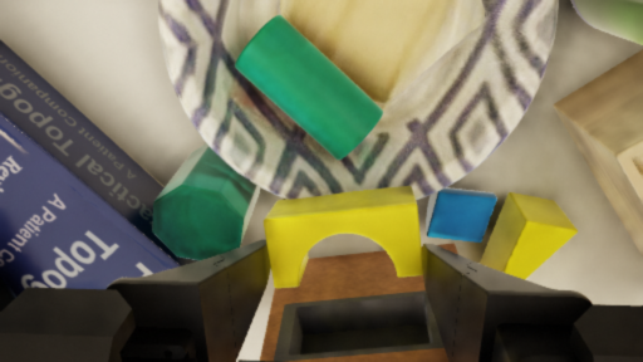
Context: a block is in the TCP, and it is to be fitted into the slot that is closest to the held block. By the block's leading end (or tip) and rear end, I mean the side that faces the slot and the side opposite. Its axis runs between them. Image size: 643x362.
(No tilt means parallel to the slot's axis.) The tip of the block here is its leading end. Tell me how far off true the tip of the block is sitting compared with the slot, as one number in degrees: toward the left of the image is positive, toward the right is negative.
2°
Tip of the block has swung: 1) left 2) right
1
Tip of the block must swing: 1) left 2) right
2
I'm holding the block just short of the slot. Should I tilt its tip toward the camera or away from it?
Away from the camera.
